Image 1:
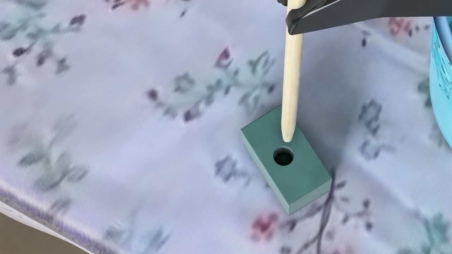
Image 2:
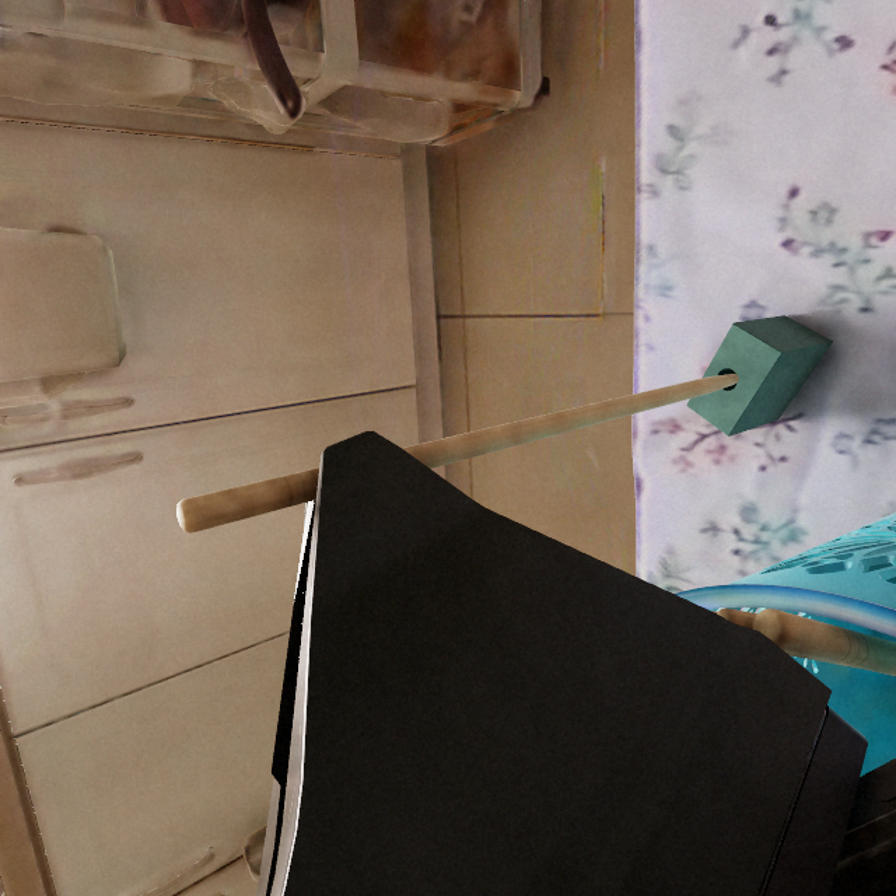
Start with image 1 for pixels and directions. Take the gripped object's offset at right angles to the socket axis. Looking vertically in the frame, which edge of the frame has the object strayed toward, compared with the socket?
The top edge

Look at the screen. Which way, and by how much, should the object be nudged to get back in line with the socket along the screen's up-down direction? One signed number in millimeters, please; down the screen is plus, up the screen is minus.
+6.1 mm

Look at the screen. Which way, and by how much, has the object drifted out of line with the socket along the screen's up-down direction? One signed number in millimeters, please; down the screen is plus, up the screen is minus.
-6.1 mm

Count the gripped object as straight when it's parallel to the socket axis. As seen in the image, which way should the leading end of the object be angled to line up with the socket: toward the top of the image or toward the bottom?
top

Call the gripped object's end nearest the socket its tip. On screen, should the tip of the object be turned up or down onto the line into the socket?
up

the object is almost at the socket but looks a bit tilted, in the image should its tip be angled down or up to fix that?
its tip should be angled up.

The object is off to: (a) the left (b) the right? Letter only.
b

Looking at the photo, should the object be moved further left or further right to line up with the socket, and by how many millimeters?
Further left, 1.6 mm
